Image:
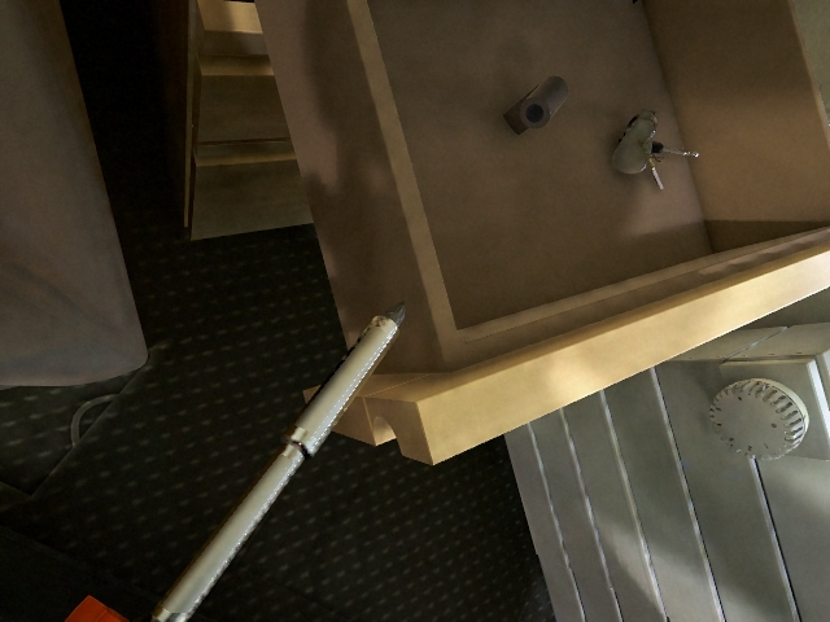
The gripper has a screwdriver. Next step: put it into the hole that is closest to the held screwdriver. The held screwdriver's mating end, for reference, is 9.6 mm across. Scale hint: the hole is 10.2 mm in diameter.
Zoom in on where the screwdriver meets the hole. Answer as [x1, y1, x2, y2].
[260, 30, 680, 450]
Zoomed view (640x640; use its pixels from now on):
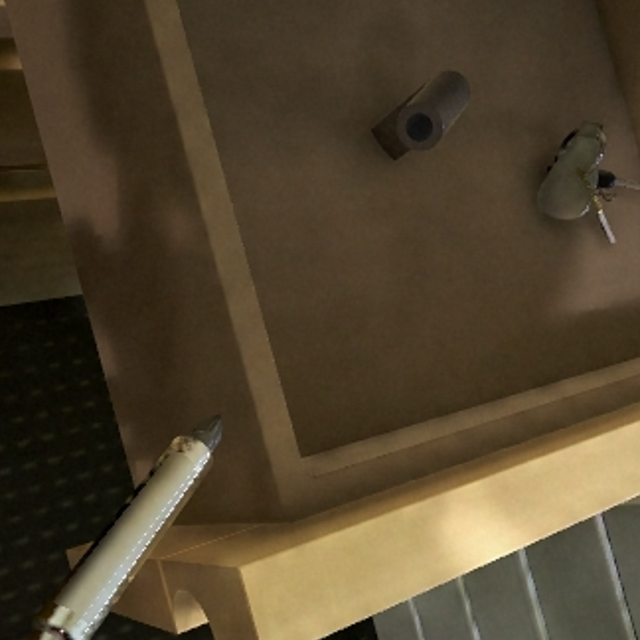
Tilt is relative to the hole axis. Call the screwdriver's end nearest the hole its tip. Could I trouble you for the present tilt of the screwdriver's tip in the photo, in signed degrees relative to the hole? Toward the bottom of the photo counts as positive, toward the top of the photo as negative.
+3°
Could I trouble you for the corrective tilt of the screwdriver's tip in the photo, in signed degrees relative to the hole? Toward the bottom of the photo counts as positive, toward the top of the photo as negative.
-3°
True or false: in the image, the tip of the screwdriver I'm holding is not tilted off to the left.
False
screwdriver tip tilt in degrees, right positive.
-3
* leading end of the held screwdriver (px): [221, 415]
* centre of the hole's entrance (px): [419, 127]
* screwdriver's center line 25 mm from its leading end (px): [163, 493]
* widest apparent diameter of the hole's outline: 29 px
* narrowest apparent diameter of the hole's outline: 27 px
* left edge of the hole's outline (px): [405, 124]
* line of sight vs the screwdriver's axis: 49 degrees
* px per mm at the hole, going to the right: 2.7
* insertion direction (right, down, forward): [0.49, -0.64, 0.59]
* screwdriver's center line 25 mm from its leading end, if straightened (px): [158, 495]
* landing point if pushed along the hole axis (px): [448, 127]
